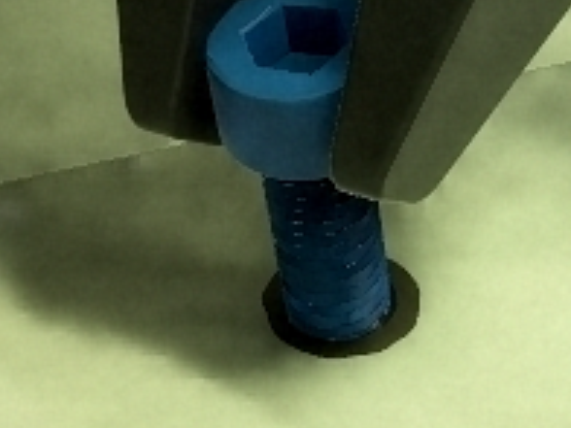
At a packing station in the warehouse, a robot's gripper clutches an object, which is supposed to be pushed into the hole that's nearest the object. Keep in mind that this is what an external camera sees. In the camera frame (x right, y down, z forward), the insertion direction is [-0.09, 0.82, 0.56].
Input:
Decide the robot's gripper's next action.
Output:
Tilt the object's tail end 7° right and 5° to the far side, pivoting on its lower end. Move the object 2.6 mm to the far side. Then guide it straight in.
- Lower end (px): (338, 304)
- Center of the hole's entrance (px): (342, 300)
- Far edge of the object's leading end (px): (339, 265)
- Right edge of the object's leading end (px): (391, 300)
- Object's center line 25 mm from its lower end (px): (301, 70)
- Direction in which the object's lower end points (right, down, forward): [0.02, 0.76, 0.64]
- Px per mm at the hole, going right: 12.5
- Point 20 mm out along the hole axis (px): (347, 103)
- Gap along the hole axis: 2.0 mm
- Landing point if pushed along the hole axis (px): (338, 322)
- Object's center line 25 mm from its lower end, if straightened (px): (344, 49)
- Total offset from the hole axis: 2.6 mm
